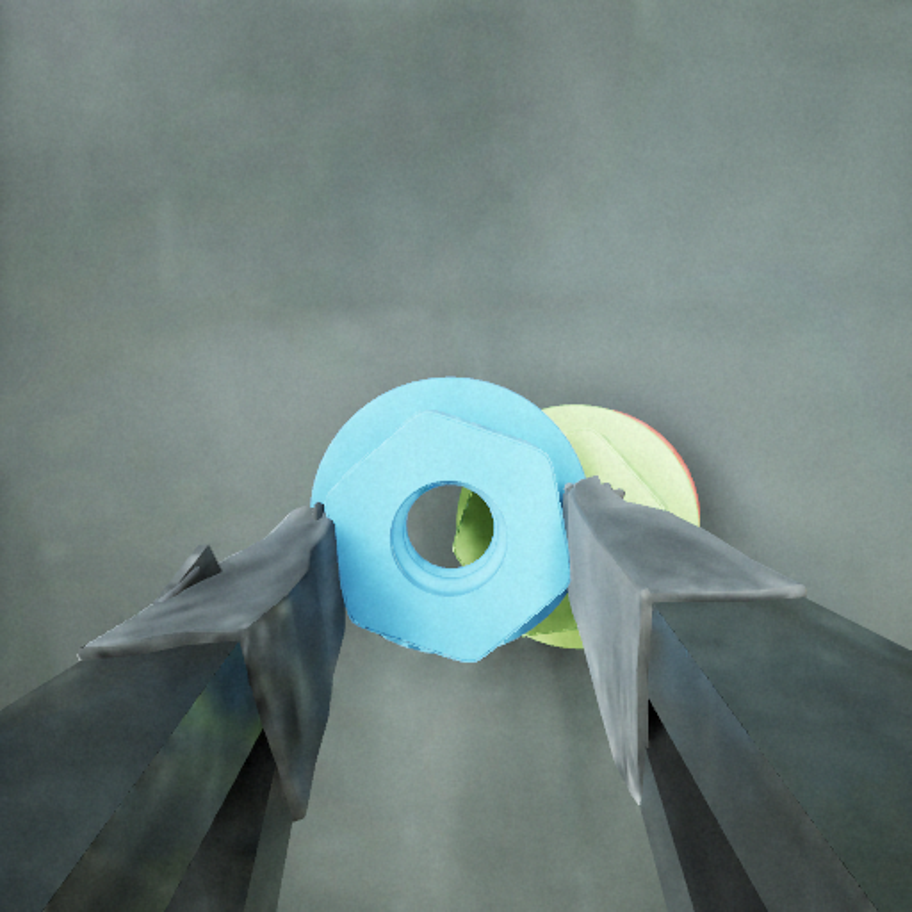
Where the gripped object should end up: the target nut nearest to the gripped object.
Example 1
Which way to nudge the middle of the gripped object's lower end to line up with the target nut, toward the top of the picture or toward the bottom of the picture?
Down
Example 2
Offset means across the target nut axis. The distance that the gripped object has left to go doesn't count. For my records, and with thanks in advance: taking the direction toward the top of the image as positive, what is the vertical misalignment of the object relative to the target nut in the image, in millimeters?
+2.3 mm
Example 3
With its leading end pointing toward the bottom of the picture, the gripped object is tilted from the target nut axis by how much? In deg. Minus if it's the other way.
-7
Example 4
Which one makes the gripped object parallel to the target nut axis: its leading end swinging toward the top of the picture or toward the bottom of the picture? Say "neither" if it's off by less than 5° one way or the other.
Down
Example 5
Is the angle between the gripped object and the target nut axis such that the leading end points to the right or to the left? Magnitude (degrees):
18° left
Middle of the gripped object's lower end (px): [450, 516]
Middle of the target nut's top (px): [555, 533]
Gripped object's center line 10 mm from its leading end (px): [449, 533]
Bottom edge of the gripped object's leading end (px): [450, 650]
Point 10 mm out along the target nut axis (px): [538, 539]
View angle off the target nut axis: 12°
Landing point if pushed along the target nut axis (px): [466, 513]
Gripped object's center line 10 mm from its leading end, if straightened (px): [421, 521]
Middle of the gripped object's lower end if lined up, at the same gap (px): [544, 537]
